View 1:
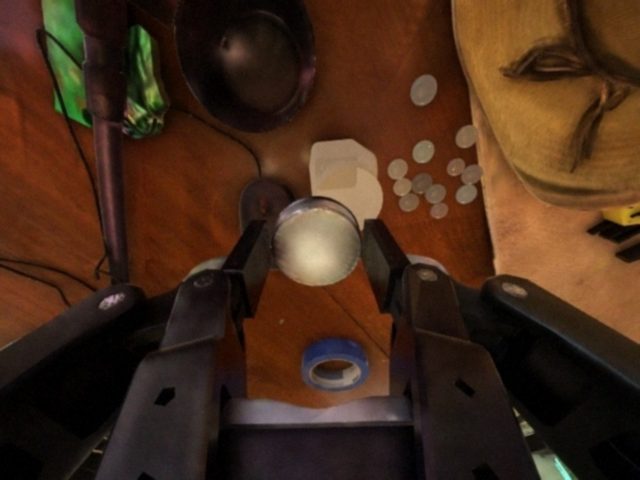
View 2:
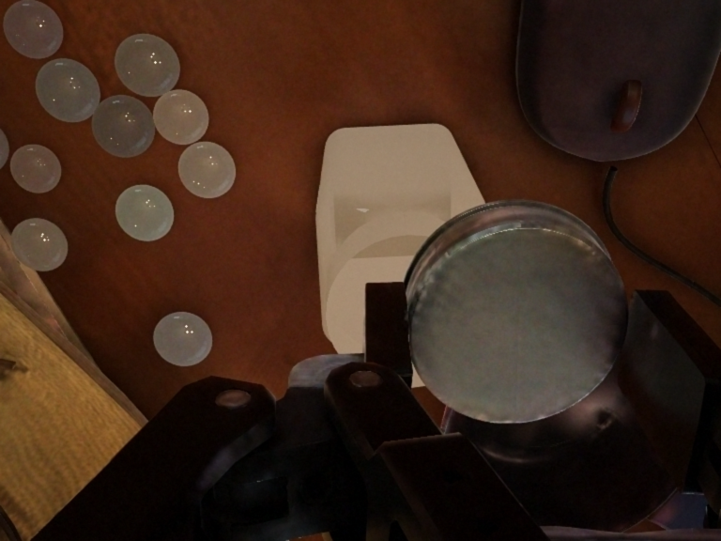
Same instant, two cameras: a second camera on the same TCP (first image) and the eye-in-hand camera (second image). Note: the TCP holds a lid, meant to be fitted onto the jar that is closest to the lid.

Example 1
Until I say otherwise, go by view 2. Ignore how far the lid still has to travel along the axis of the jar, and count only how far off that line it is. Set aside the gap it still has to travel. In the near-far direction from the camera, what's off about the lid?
It's too near the camera.

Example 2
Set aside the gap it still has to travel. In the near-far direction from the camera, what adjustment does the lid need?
Move it farther from the camera.

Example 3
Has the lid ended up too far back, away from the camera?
No

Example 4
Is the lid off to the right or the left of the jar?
It's off to the right.
